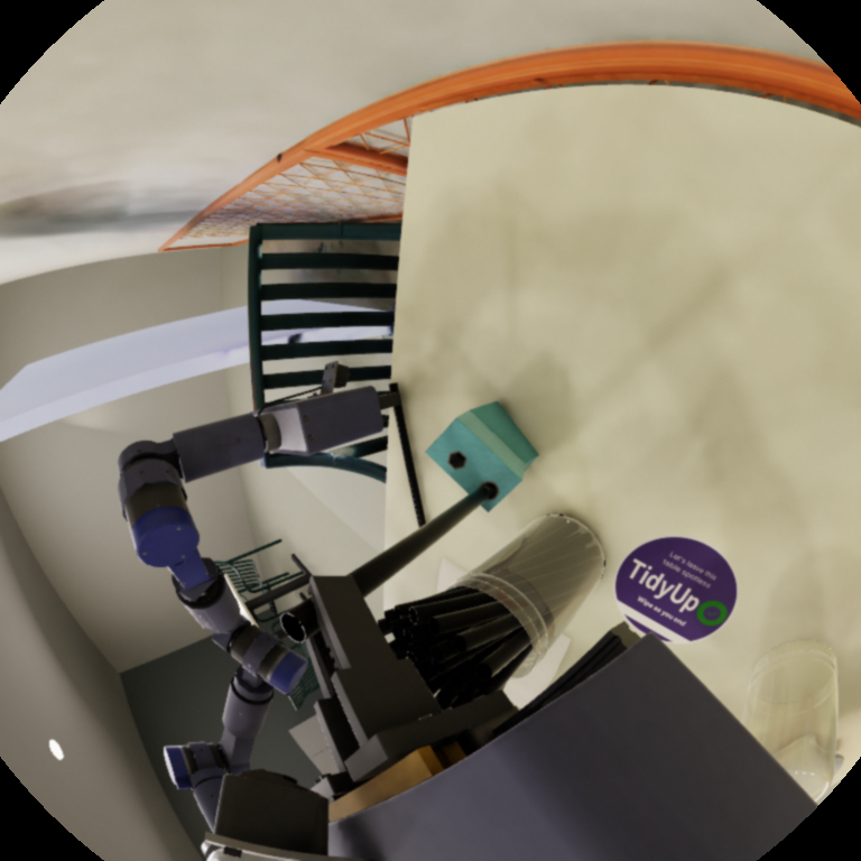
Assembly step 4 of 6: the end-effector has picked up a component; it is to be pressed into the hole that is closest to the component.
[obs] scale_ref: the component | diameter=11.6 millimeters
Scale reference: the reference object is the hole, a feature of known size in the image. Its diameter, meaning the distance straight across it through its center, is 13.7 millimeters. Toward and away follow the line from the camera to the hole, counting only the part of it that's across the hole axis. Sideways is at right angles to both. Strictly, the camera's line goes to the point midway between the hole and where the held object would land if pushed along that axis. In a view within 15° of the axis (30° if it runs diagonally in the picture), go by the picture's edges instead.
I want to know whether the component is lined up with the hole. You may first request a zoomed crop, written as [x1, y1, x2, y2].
[420, 450, 540, 570]
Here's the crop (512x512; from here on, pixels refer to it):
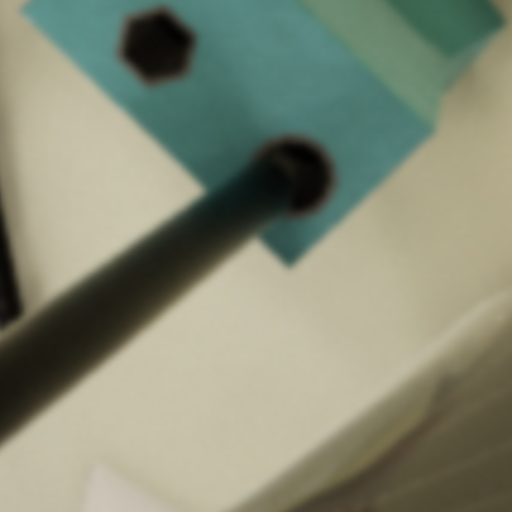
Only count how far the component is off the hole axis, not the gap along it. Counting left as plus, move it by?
-3.8 mm
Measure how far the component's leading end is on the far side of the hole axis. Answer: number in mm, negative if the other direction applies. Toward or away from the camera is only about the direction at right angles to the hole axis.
3.7
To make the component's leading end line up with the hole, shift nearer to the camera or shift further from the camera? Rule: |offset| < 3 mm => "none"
Nearer
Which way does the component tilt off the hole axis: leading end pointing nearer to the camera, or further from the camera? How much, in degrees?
1° further
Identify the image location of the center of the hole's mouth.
[292, 176]
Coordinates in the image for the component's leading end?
[263, 190]
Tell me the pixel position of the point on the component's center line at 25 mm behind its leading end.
[218, 225]
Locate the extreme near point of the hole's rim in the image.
[307, 144]
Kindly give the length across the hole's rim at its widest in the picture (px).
75
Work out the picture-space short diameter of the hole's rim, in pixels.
69
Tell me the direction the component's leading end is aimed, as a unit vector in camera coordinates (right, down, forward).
[0.43, -0.08, 0.90]
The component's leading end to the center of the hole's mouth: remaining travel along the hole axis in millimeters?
Can't tell exactly from this far: roughly 0 to 9 mm. A closer look would settle it.
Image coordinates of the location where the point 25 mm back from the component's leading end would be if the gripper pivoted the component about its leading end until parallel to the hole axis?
[239, 238]
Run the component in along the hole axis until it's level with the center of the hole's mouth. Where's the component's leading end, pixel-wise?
[265, 185]
